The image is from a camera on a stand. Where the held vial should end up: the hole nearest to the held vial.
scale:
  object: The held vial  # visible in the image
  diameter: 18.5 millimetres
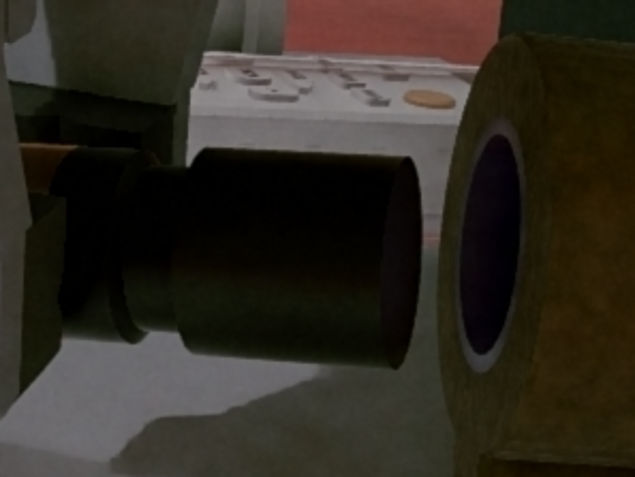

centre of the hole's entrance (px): (488, 244)
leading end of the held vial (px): (402, 263)
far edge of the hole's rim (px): (461, 242)
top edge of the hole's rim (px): (497, 133)
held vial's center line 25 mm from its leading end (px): (129, 246)
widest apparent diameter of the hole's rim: 223 px
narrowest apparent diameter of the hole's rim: 58 px
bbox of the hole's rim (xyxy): [459, 133, 520, 355]
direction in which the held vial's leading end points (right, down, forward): [0.97, 0.06, -0.24]
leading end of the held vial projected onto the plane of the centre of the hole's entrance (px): (487, 270)
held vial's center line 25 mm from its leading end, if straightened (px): (113, 238)
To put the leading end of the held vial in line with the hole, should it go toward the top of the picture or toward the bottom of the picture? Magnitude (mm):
up, 2 mm
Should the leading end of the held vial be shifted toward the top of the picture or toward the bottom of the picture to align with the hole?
up
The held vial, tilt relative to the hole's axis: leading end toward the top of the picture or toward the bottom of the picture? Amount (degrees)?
up, 1°
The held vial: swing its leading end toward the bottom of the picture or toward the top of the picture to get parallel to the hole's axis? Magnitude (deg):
down, 1°
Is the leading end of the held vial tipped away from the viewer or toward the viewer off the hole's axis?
toward
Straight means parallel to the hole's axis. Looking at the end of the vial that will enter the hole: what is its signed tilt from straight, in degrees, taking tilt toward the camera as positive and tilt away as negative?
23°
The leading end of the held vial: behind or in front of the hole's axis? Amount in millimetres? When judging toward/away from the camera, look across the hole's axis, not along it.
0 mm
